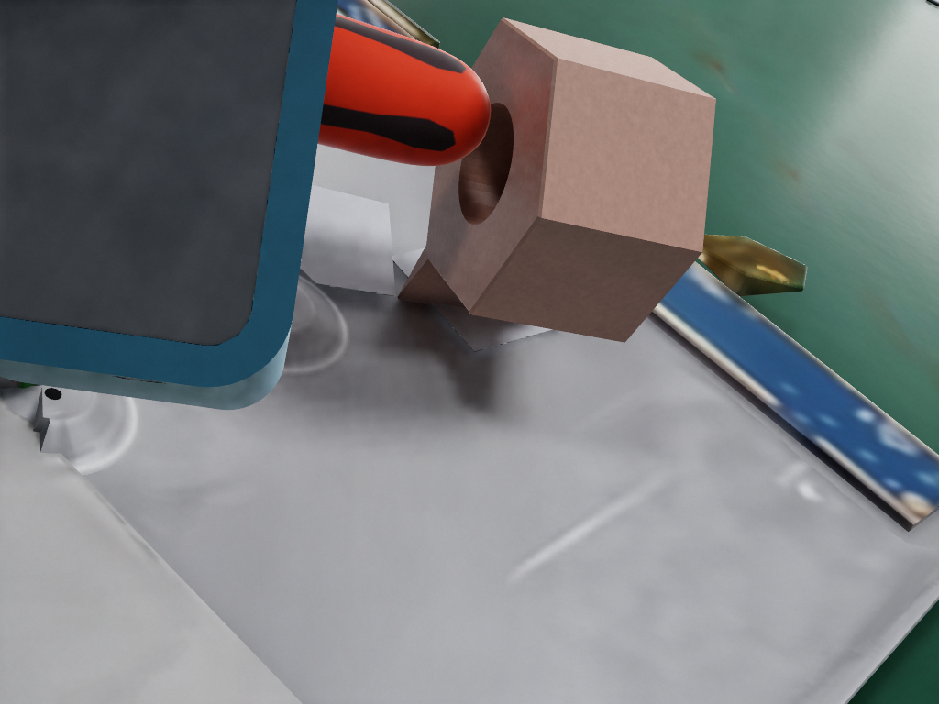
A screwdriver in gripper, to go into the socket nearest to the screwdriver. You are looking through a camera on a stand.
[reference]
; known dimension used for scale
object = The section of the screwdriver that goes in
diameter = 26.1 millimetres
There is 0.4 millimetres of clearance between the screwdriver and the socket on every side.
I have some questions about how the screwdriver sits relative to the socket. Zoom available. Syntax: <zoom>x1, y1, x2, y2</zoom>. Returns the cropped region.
<zoom>230, 0, 550, 320</zoom>
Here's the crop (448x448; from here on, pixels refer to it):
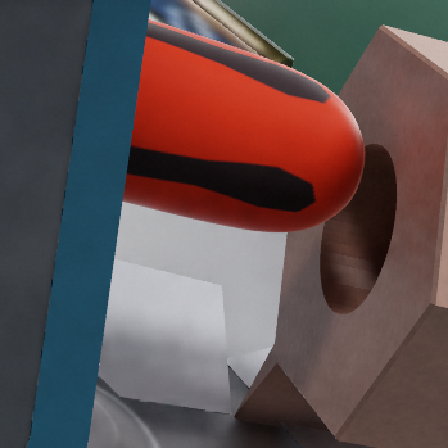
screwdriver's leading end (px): (347, 171)
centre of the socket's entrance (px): (357, 229)
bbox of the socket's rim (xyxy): [319, 143, 396, 314]
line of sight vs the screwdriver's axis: 62 deg
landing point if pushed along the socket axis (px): (372, 177)
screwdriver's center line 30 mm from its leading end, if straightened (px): (165, 129)

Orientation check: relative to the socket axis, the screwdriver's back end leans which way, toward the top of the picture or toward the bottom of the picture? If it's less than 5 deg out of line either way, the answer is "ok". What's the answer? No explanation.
ok

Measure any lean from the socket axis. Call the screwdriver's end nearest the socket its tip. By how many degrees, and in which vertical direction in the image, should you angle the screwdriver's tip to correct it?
2° up

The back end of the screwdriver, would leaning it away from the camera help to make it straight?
Yes

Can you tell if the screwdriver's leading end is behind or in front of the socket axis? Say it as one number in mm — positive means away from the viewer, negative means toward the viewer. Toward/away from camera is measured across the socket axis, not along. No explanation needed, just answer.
-1

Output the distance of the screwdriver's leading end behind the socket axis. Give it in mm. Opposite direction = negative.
-1
